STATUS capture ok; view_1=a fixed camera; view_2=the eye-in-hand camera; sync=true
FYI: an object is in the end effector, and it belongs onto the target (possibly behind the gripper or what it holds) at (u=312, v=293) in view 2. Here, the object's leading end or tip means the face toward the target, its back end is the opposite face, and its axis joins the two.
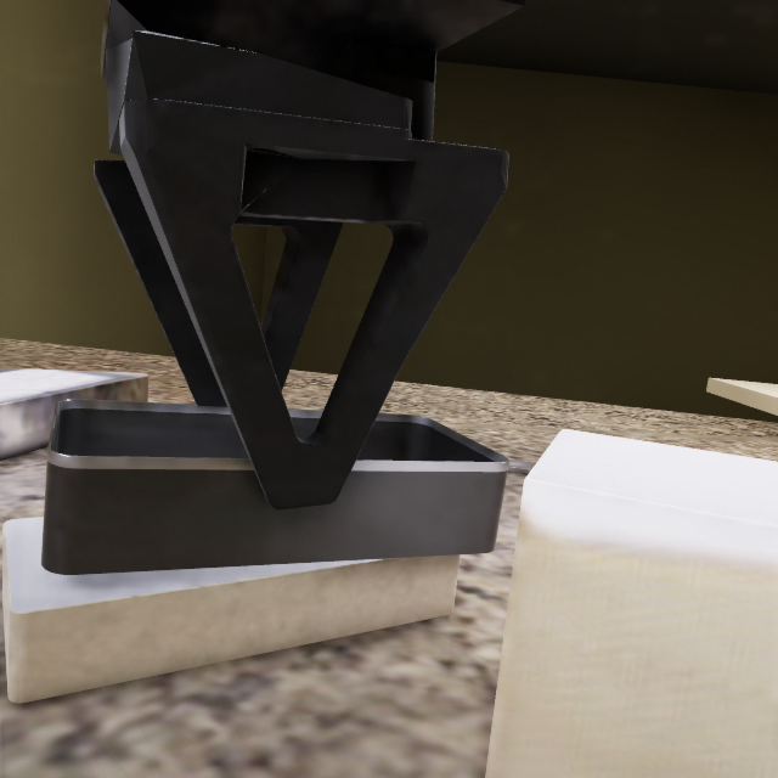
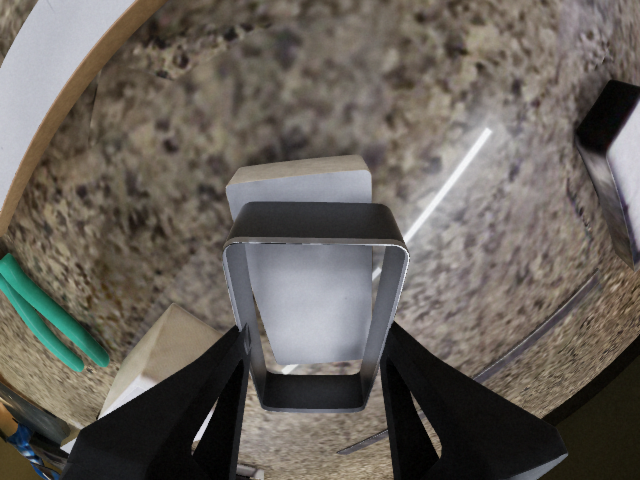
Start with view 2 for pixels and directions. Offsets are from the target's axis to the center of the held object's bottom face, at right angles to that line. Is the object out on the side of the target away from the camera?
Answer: Yes

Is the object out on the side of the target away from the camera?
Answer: Yes

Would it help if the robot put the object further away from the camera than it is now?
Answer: No

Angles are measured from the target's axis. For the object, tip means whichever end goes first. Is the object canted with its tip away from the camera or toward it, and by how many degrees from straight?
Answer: Tip toward the camera, 2°

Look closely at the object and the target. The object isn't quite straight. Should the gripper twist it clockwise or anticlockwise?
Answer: anticlockwise
